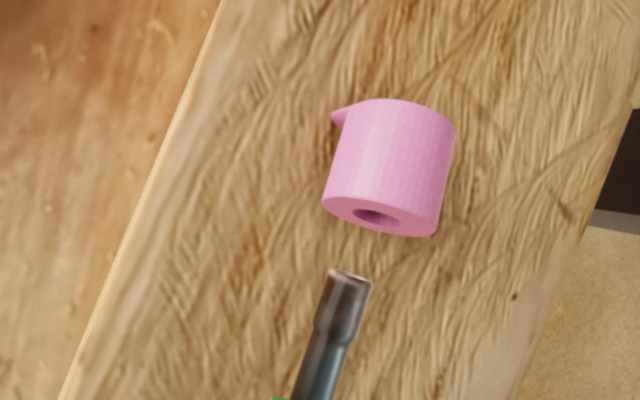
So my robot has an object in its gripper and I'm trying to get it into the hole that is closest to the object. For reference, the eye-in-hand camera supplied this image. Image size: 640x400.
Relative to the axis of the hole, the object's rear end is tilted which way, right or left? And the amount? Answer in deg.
left, 3°

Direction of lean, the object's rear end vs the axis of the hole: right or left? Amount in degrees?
left, 3°

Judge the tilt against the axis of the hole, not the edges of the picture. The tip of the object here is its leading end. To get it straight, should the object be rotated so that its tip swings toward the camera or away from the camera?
Away from the camera

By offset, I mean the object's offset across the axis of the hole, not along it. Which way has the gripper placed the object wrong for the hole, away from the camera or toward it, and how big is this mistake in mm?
Away from the camera, 8.1 mm.

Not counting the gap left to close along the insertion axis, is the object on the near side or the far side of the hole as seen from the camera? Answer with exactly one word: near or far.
far

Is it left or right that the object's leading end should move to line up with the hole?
right

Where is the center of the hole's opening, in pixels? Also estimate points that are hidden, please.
(376, 218)

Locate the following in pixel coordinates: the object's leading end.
(351, 275)

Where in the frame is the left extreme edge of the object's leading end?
(329, 267)

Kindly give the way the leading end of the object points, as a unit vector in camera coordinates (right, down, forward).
[0.32, -0.94, 0.08]

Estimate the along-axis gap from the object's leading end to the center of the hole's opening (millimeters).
17.7 mm

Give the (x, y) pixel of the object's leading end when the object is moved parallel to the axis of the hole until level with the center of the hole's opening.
(366, 221)
